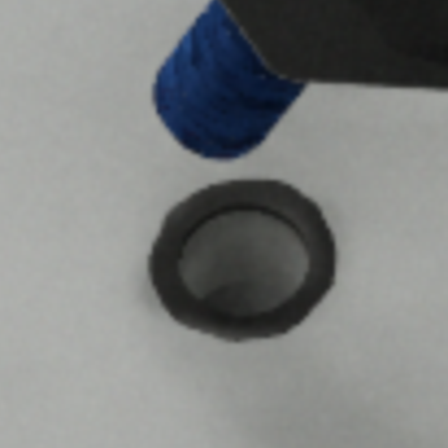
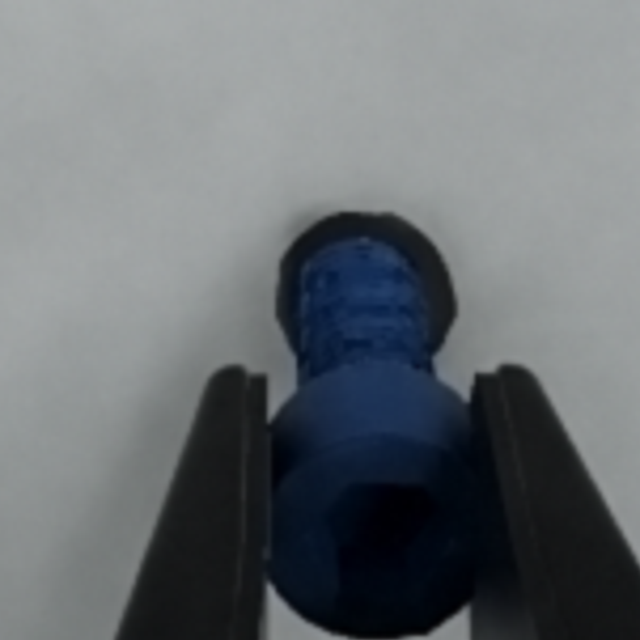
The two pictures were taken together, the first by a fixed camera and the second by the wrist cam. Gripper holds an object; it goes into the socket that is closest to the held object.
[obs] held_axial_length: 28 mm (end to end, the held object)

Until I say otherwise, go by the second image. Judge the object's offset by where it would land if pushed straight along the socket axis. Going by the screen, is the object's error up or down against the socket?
The error is up on the screen.
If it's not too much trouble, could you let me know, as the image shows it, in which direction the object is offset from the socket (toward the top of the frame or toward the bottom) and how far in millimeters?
Toward the top of the frame, 2 mm
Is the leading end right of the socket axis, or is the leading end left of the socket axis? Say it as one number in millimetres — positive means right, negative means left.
0
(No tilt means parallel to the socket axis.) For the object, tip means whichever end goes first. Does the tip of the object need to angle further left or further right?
Further right
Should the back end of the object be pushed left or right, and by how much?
Left, 2°
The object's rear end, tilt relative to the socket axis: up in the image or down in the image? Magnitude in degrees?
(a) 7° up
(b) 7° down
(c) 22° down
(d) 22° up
c
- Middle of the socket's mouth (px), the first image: [243, 259]
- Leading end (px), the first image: [209, 108]
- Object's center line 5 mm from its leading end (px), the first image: [235, 71]
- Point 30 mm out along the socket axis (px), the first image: [231, 6]
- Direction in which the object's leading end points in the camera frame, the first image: [-0.35, 0.40, 0.85]
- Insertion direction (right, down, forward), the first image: [0.02, 0.48, 0.87]
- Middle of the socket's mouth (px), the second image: [364, 298]
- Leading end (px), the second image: [356, 292]
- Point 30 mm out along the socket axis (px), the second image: [358, 337]
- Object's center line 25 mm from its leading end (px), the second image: [368, 498]
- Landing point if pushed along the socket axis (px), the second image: [360, 274]
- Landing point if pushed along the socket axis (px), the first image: [217, 257]
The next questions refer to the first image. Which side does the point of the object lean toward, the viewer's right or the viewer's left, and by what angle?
The viewer's left, 21°
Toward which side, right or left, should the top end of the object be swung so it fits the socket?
left
